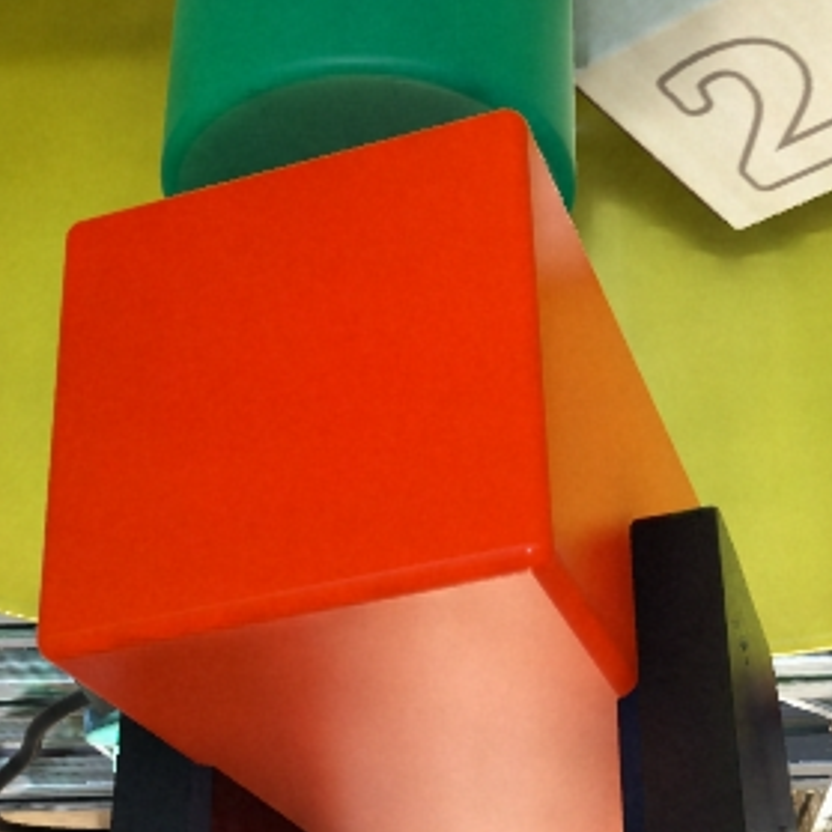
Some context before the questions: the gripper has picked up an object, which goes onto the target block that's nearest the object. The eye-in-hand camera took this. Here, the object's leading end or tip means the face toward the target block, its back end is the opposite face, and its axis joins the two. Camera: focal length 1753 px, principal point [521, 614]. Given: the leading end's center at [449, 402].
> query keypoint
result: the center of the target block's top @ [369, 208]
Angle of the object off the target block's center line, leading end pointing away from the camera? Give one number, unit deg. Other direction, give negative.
2
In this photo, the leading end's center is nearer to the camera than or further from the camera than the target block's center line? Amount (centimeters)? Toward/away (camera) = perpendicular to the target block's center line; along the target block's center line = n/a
Further, 1.17 cm
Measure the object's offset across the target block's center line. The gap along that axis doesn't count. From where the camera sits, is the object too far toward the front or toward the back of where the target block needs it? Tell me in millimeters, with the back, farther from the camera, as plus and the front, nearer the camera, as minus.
+11.7 mm
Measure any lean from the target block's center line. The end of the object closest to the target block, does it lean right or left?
It leans left.
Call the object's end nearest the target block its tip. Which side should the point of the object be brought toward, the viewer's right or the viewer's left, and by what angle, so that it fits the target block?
The viewer's right, 2°
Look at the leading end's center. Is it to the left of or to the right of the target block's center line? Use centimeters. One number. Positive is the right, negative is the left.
0.57
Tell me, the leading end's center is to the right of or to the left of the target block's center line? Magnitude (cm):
Right, 0.57 cm
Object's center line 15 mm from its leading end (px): [458, 588]
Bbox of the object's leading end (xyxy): [59, 89, 720, 598]
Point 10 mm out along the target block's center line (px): [367, 334]
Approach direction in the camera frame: [-0.02, -0.92, 0.38]
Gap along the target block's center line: 0.85 cm
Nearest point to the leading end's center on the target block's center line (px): [367, 314]
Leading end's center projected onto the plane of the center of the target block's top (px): [449, 303]
